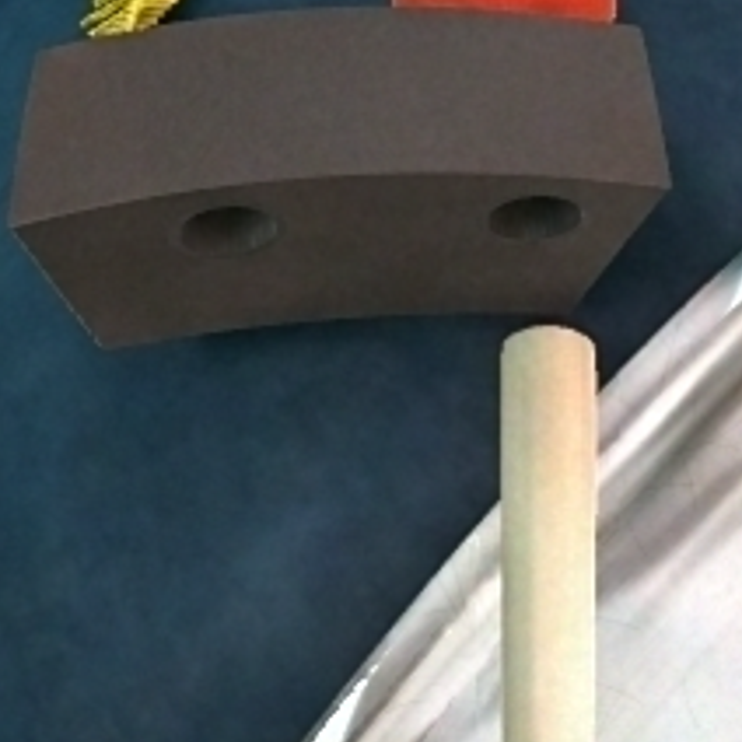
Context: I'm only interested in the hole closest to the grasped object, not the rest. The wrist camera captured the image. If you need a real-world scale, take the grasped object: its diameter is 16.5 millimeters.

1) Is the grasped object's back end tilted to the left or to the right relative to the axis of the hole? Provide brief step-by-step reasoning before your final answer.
Leading end at (548, 334)
50 mm back along its center line: (547, 606)
If it were straight, that would be at (573, 606)
The difference has a component of 25.6 px to the left
At about 5.71 px/mm, that's 25.6 / 5.71 = 4.5 mm
Its back end leans asin(4.5 / 50) = 5° that way, so its leading end points to the right
=> Left
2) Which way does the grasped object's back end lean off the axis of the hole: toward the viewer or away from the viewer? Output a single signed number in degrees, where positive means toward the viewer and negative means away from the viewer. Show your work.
If it were straight, the grasped object would be seen about 69° from end-on
It's seen about 73° from end-on
Its back end leans 73 - 69 = 4° away from the viewer, so its leading end points toward the viewer
=> -4
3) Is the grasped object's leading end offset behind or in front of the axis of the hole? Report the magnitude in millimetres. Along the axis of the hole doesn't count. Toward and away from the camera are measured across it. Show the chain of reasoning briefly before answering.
Leading end at (548, 334), hole at (534, 219)
Gap along the axis ≈ 23.8 mm
Pushed straight in, it lands at (536, 223)
Its miss has a component of 4.6 px away from the viewer
Scale that way ≈ 2.47 px/mm
Offset = 4.6 / 2.47 = 1.9 mm
=> 1.9 mm behind
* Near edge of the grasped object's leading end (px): (546, 322)
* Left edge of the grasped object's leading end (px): (506, 335)
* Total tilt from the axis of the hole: 6°
